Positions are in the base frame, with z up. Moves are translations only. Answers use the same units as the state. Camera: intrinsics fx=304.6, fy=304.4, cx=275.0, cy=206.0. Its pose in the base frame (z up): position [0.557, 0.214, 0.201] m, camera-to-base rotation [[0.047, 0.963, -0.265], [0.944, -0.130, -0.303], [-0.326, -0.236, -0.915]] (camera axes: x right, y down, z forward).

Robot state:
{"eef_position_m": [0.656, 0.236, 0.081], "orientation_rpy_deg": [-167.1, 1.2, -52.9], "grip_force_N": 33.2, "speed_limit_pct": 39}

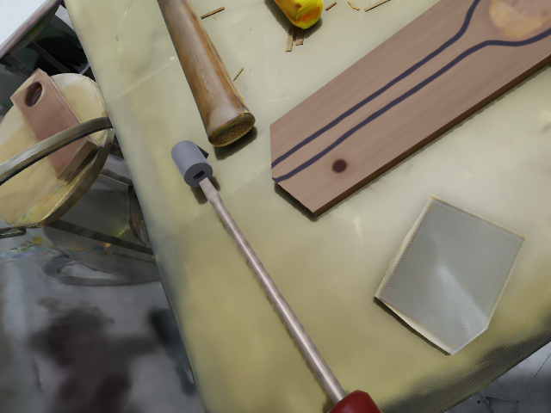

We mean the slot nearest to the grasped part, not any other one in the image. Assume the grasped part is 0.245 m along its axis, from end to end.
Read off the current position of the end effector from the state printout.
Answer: [0.656, 0.236, 0.081]

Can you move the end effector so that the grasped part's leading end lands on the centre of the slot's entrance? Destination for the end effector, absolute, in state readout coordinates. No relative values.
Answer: [0.650, 0.230, 0.077]
